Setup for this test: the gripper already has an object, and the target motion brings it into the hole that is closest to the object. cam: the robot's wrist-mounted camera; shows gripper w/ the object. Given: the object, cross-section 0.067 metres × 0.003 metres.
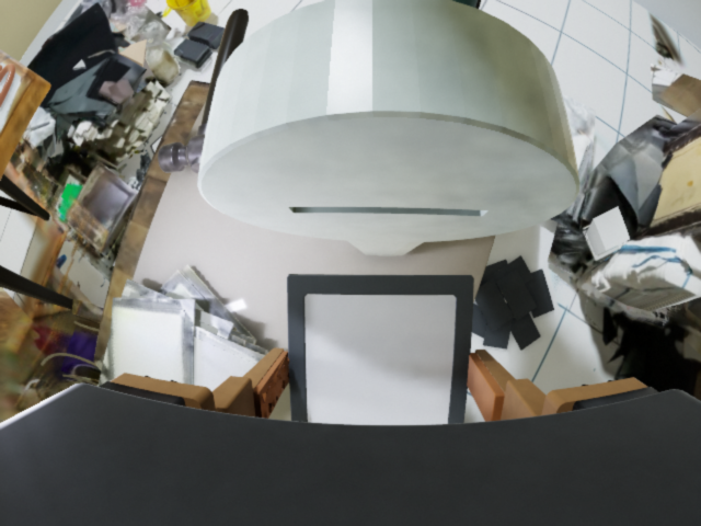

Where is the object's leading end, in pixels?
(380, 274)

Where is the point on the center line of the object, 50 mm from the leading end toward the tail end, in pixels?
(378, 406)

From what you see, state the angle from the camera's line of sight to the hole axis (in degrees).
75 deg

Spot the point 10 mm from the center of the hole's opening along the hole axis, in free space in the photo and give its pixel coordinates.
(388, 237)

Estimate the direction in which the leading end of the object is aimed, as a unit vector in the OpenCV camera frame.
[0.00, -1.00, -0.02]

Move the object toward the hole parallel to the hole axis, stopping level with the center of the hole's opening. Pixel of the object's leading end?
(381, 210)

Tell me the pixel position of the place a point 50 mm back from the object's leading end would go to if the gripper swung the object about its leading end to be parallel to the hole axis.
(376, 413)

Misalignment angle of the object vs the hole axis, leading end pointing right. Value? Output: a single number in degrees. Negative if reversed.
-1

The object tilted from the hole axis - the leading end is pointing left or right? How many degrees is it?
left, 1 deg

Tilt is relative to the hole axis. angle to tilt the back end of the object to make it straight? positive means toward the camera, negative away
+8°

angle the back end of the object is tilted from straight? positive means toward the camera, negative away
-8°

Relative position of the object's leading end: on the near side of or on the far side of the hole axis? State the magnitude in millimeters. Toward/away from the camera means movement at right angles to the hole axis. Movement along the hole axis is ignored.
0 mm
